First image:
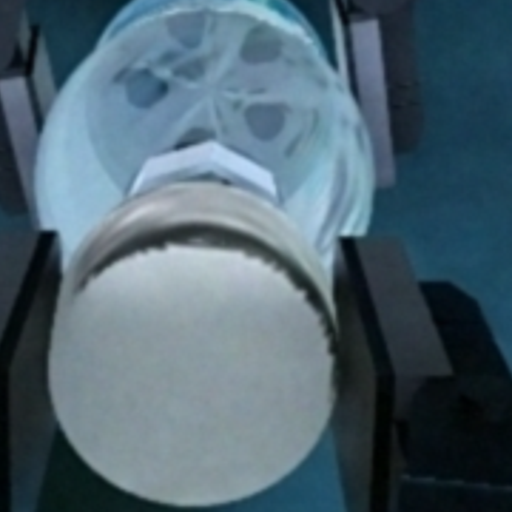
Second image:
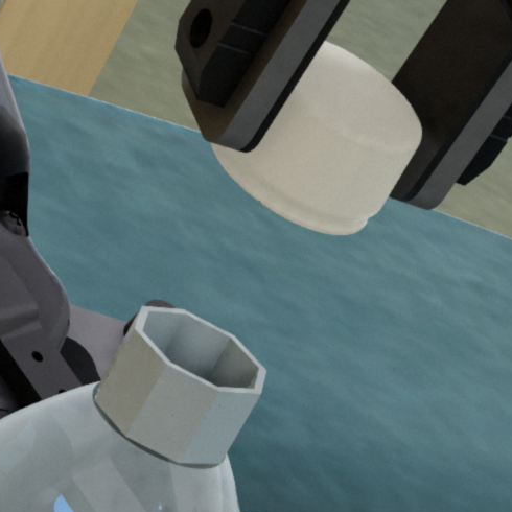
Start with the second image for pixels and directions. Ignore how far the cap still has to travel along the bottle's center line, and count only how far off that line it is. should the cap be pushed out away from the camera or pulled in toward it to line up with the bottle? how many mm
pulled in toward the camera, 2.1 mm
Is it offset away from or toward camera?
Away
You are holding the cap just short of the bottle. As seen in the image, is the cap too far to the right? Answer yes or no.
No
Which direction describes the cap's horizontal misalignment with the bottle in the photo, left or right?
Left
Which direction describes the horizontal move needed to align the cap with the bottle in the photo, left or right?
Right
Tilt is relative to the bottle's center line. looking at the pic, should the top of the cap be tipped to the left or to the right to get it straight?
left
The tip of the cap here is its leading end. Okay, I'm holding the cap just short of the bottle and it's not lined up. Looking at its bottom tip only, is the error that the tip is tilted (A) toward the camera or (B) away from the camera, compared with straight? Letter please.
B
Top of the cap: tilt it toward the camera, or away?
Away
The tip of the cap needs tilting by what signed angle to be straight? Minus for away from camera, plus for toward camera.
+4°
